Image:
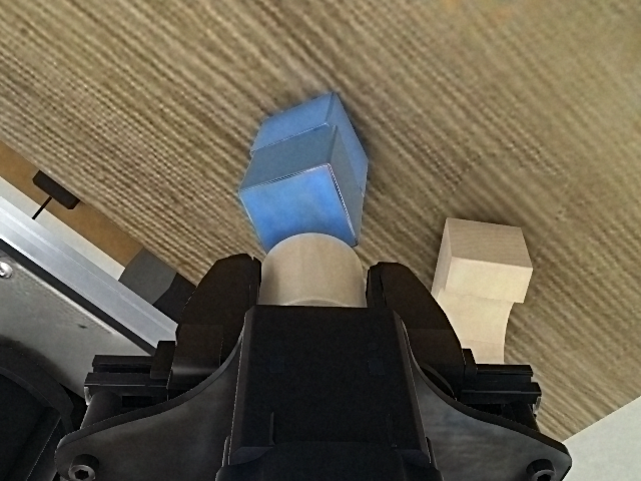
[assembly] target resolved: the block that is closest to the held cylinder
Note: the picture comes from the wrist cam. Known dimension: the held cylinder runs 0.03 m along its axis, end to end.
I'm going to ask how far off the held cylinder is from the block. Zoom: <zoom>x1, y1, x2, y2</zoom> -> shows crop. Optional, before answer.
<zoom>170, 130, 430, 390</zoom>
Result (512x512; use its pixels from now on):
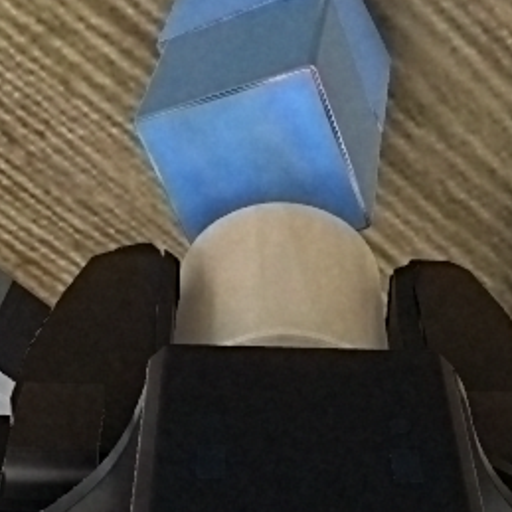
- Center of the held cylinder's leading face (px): x=279, y=285
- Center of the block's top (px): x=254, y=174
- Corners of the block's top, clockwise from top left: x=127, y=119, x=312, y=64, x=378, y=228, x=201, y=274
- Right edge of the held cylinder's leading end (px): x=377, y=300
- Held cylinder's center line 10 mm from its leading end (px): x=280, y=327
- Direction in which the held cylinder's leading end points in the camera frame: [-0.02, -0.55, 0.84]
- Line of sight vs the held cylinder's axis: 35.8 deg
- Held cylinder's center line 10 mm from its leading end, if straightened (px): x=271, y=325
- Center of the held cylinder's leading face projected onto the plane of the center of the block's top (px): x=291, y=225
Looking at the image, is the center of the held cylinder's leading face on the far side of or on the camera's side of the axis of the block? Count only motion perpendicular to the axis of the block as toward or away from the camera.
Far side
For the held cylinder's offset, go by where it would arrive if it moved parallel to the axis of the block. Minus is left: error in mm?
7.2 mm
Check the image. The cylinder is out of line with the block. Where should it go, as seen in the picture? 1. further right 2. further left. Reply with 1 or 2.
2
